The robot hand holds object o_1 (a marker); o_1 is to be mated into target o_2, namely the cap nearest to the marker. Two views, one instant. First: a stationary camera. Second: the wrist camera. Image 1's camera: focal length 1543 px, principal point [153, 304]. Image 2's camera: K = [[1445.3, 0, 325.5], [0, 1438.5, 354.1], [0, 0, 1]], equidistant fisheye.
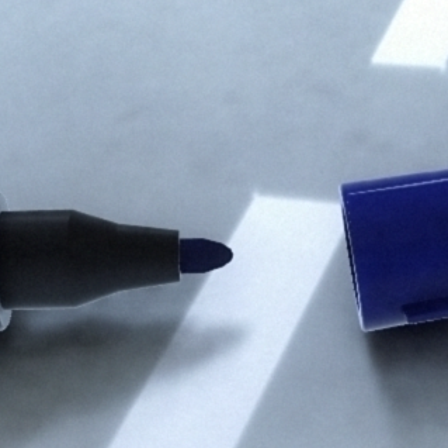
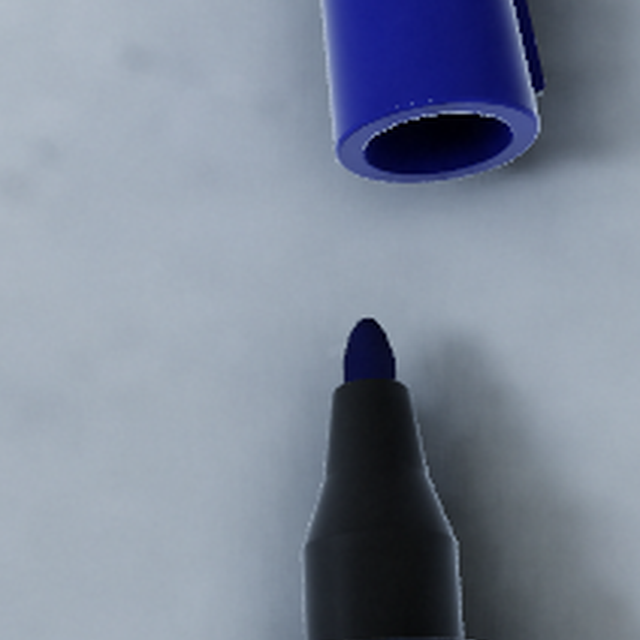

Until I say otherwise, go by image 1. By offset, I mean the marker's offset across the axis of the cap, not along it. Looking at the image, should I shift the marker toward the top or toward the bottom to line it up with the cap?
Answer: Shift it toward the bottom of the image.
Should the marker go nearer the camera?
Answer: Yes
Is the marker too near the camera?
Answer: No
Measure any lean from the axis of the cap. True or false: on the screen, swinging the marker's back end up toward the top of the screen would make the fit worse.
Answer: True
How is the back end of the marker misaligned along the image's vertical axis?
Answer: Tilted up
